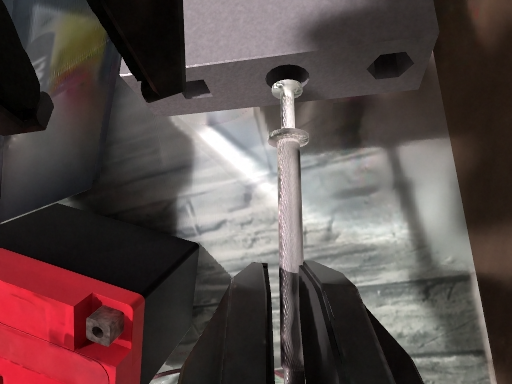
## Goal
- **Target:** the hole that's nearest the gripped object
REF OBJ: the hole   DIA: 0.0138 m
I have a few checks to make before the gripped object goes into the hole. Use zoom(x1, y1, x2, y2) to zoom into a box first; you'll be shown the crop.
zoom(170, 0, 380, 210)
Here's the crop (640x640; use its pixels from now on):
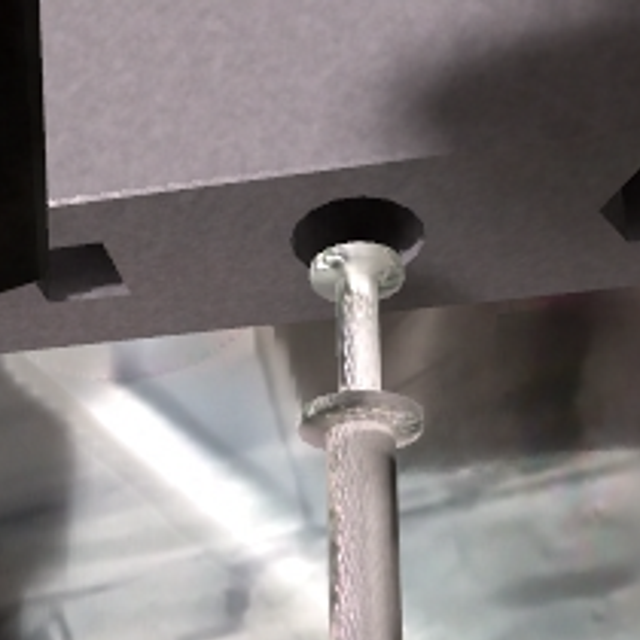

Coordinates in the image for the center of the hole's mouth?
(357, 239)

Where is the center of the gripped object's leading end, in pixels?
(356, 267)

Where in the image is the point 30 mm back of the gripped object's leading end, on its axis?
(362, 535)

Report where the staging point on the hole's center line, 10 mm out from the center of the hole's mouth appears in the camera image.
(360, 323)

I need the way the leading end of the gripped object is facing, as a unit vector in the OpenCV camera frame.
[0.00, -0.96, 0.26]

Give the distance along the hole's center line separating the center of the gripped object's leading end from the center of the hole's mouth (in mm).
1.1 mm

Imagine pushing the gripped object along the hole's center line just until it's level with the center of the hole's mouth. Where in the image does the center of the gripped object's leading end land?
(356, 258)

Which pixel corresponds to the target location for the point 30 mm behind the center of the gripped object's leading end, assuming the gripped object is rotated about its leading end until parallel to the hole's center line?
(364, 528)

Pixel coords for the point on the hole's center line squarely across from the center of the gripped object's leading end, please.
(357, 249)

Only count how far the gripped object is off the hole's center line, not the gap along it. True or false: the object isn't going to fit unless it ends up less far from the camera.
True

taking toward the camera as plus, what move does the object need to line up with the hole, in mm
+3.3 mm

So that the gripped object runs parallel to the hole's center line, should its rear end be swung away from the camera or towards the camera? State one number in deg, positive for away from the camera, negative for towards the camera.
-3.6

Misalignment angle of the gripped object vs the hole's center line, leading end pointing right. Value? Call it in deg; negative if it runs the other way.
0.4
